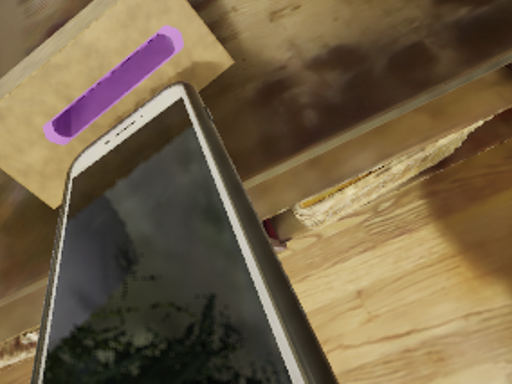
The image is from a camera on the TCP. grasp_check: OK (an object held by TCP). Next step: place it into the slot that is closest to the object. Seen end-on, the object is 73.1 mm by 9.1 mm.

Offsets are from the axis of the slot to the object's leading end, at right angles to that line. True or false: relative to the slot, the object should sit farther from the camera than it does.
False
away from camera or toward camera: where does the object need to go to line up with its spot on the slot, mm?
toward camera, 8 mm
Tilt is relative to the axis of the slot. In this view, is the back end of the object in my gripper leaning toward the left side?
Yes
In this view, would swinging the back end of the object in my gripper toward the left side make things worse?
Yes
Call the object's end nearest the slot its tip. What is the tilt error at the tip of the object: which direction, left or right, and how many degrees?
Right, 4.5°
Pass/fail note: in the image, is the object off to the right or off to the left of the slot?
Off to the right
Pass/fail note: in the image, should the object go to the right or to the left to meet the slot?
To the left
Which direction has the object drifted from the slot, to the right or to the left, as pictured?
It has drifted to the right.
